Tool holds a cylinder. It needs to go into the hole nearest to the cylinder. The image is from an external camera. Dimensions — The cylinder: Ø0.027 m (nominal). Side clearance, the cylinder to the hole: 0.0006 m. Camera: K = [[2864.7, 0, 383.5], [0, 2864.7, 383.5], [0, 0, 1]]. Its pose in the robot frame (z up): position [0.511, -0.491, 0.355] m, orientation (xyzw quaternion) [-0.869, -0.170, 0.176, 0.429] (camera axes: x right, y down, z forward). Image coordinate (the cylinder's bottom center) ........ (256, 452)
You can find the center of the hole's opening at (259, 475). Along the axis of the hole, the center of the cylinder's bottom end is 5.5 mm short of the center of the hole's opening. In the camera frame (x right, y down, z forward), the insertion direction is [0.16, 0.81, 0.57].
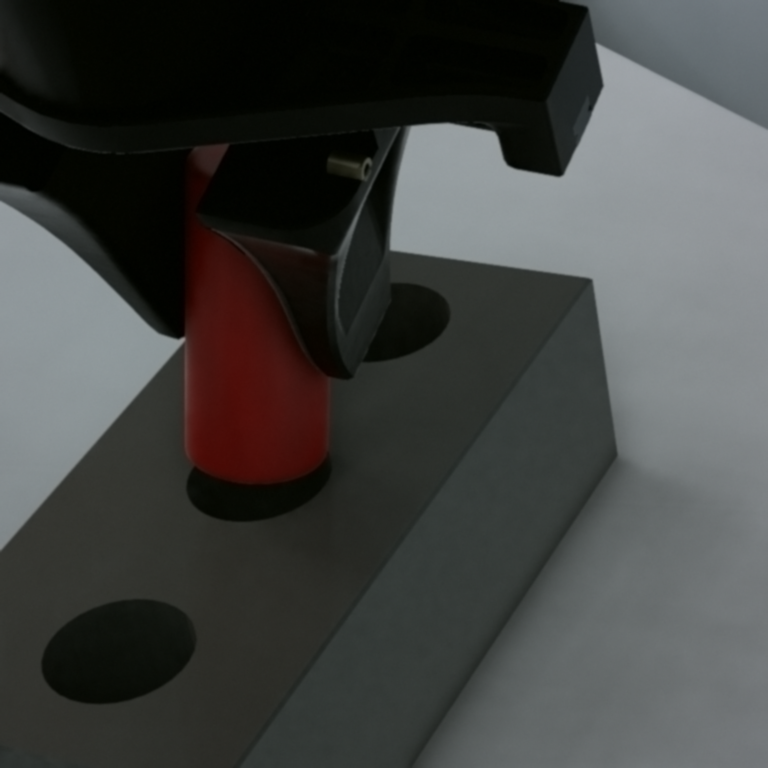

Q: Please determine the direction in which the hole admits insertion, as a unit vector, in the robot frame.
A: [0.00, 0.00, -1.00]
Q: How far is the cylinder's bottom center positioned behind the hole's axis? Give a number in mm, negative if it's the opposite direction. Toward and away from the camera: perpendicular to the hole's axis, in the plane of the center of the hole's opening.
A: -0.2
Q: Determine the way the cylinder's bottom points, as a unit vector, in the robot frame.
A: [-0.10, -0.22, -0.97]
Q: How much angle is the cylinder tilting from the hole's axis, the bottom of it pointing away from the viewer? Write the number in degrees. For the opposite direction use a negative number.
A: -6
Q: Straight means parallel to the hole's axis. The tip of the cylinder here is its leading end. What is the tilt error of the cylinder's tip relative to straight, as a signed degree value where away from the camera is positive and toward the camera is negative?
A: -6°
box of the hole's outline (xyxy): [186, 430, 332, 521]
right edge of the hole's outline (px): (331, 458)
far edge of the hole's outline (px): (249, 433)
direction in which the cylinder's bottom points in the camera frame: [-0.03, 0.89, 0.45]
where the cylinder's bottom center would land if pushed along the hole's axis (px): (261, 475)
